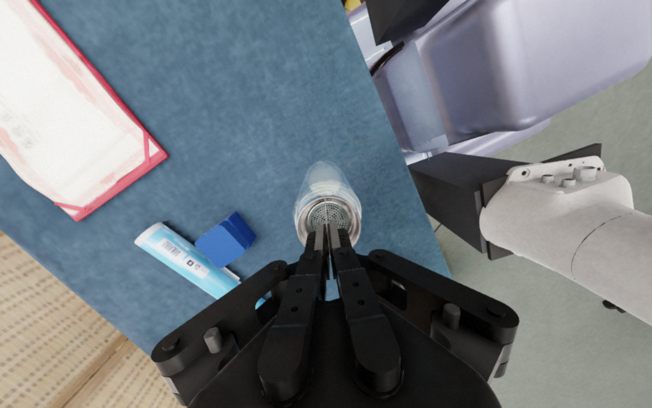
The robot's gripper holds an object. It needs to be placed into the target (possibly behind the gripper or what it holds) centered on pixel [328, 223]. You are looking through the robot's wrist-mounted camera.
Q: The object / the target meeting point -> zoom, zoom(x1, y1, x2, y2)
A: zoom(280, 160, 390, 270)
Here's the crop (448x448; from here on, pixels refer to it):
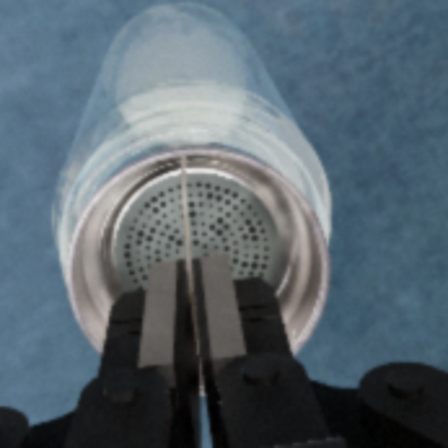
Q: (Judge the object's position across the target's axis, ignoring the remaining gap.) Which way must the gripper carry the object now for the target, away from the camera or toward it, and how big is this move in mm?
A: Away from the camera, 3.0 mm.
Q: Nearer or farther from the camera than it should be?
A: nearer
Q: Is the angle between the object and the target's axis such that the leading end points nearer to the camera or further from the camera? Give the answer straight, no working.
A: Further
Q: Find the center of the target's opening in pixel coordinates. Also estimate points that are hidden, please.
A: (195, 256)
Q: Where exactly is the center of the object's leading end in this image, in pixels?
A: (196, 251)
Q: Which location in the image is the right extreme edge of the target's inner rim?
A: (314, 244)
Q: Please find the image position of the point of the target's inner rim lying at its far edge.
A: (205, 361)
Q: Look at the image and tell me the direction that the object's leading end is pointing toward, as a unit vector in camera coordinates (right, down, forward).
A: [0.00, -0.24, 0.97]
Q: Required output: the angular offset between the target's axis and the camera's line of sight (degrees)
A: 24°
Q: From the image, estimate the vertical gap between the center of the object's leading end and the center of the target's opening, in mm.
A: 4.4 mm
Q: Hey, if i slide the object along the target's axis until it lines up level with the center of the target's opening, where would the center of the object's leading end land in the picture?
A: (196, 243)
